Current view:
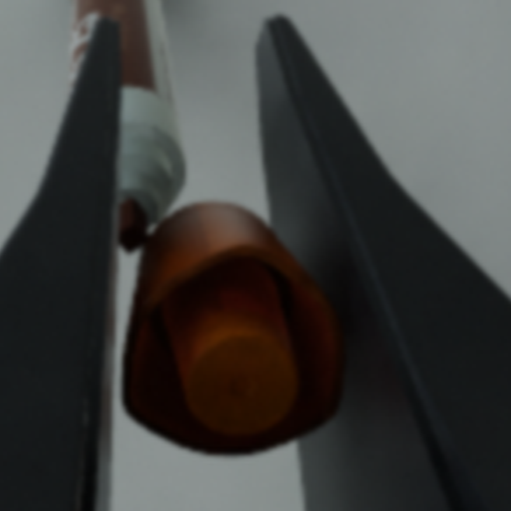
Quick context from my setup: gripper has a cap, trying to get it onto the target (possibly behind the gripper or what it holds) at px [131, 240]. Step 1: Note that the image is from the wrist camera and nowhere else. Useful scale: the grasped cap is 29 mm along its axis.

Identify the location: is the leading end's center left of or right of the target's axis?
Right

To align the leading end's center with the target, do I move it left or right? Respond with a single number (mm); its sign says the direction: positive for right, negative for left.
-9

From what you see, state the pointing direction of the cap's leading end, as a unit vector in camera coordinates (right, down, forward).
[-0.09, -0.08, 0.99]

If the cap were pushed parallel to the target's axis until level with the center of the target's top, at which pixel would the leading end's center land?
(191, 165)

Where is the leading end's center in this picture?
(211, 270)

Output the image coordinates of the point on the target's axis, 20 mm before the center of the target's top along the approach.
(138, 331)

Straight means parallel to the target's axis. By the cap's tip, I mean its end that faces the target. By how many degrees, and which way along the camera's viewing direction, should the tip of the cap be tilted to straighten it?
14° toward the camera

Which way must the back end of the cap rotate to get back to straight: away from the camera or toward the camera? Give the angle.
Away from the camera, 14°

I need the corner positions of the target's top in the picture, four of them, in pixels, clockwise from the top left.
(111, 238), (133, 222), (151, 241), (129, 257)

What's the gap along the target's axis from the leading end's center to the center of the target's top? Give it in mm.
24 mm

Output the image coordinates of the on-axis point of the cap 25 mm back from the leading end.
(236, 367)

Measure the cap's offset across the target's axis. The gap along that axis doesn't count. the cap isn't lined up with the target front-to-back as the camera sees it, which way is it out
forward, toward the camera
